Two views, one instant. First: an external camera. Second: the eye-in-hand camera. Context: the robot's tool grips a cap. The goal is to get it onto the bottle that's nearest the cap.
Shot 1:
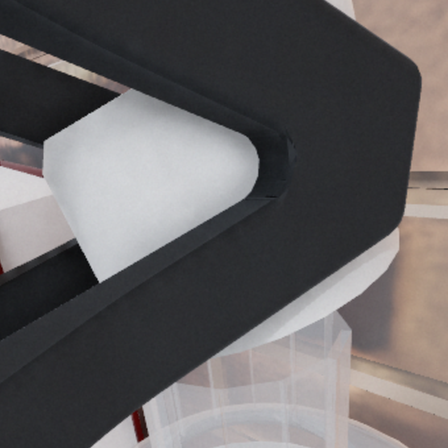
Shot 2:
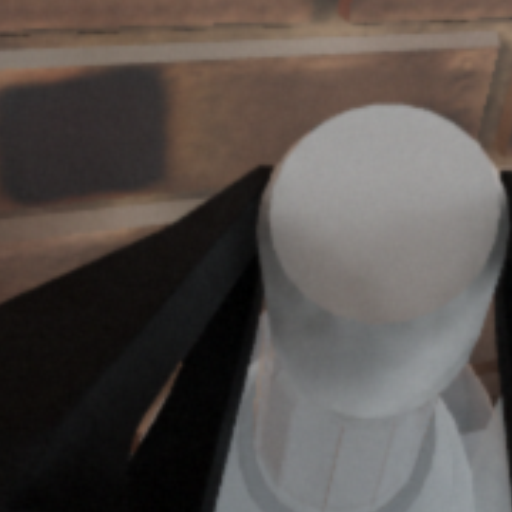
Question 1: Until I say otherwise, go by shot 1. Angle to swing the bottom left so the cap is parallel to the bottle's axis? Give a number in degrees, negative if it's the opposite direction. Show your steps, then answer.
Bottom at (250, 284)
20 mm back along its center line: (196, 145)
If it were straight, that would be at (239, 129)
The difference has a component of 44.3 px left
At about 8.43 px/mm, that's 44.3 / 8.43 = 5.3 mm
Its upper end leans asin(5.3 / 20) = 15° that way, so its bottom points right
So: 15

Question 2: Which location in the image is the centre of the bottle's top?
(234, 335)

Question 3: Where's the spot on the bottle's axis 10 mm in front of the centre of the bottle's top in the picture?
(228, 273)

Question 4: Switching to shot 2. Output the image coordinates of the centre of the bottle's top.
(358, 333)

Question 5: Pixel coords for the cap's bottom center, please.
(377, 292)

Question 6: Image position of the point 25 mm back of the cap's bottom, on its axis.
(383, 218)

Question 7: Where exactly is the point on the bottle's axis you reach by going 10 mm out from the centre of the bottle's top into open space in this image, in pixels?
(367, 295)

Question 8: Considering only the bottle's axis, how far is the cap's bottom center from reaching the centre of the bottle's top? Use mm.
8.1 mm

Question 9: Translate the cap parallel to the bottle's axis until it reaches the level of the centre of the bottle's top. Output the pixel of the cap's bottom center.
(370, 322)

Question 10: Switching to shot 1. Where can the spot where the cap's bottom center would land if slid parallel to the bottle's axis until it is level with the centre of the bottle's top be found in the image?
(254, 335)

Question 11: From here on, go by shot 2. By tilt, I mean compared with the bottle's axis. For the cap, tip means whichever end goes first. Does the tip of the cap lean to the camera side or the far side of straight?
It leans to the far side, by 15°.
